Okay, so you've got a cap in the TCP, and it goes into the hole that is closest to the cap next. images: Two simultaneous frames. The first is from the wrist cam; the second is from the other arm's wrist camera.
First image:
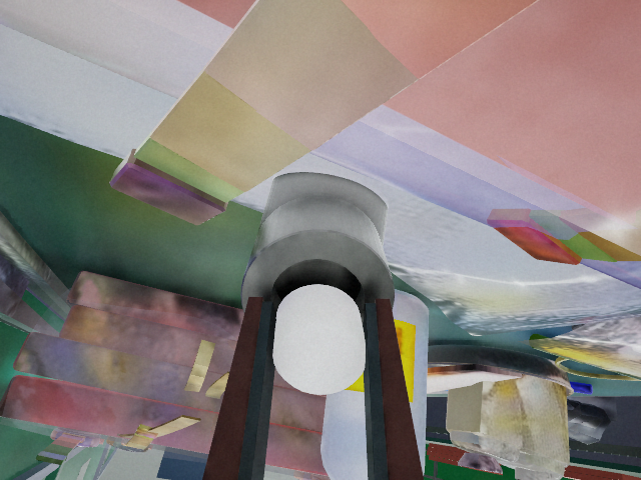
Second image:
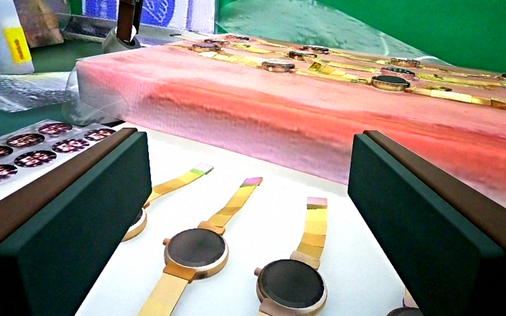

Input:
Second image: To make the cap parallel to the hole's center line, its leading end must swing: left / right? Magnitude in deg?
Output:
Right, 1 degree
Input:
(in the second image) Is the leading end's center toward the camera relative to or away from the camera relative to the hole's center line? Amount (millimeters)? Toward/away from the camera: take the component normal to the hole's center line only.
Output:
Away, 0.5 mm
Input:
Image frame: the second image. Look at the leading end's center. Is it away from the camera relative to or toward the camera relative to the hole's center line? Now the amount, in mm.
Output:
Away, 0.5 mm
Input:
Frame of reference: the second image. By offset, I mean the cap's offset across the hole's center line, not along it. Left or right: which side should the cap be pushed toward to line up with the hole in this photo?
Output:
right
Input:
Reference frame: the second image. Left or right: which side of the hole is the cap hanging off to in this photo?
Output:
left
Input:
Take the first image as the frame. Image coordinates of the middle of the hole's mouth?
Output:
(317, 300)
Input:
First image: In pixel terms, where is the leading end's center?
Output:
(318, 321)
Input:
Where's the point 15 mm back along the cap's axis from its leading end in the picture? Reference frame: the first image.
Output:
(317, 350)
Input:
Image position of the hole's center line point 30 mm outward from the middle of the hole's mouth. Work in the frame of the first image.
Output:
(317, 364)
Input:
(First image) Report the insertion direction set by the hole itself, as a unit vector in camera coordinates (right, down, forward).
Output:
[0.00, -0.43, 0.90]
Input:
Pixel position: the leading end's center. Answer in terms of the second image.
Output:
(123, 34)
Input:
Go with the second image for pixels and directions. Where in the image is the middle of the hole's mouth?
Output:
(126, 38)
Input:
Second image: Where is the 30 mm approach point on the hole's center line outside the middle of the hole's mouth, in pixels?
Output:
(135, 24)
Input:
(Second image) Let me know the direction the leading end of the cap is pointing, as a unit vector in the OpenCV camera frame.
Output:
[-0.69, 0.56, 0.46]
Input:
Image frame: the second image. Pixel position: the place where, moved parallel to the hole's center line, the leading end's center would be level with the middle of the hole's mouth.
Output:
(122, 35)
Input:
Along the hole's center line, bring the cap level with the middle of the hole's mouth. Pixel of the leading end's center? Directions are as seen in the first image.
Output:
(318, 317)
